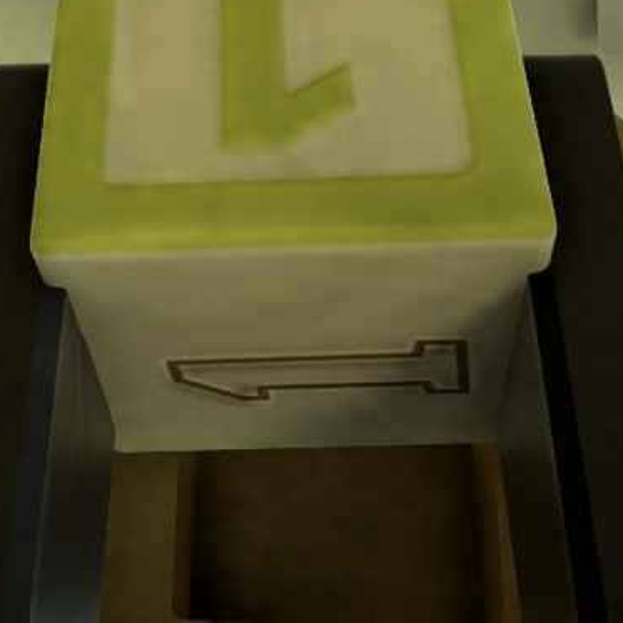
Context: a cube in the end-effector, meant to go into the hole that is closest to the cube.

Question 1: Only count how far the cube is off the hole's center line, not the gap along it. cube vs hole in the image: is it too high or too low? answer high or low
high

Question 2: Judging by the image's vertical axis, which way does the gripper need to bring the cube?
Down

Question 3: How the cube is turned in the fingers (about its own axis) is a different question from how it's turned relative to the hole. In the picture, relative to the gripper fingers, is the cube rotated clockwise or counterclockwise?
It's rotated counterclockwise.

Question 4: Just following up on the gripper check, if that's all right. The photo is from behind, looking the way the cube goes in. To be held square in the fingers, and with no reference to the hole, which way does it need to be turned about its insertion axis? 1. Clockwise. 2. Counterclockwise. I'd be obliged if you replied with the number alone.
1

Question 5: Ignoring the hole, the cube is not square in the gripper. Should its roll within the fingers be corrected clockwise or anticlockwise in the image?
Clockwise

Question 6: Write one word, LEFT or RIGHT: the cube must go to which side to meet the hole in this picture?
RIGHT

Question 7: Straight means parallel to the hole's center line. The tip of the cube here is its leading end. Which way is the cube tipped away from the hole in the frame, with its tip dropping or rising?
dropping

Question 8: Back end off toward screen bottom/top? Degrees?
Toward screen top, 11°

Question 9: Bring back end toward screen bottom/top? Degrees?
Toward screen bottom, 11°

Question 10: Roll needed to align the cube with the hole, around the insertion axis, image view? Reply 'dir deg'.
cw 3

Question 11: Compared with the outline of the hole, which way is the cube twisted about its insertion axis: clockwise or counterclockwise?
It's twisted counterclockwise.

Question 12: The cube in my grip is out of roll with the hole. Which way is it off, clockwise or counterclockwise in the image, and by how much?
Counterclockwise, by 3°.
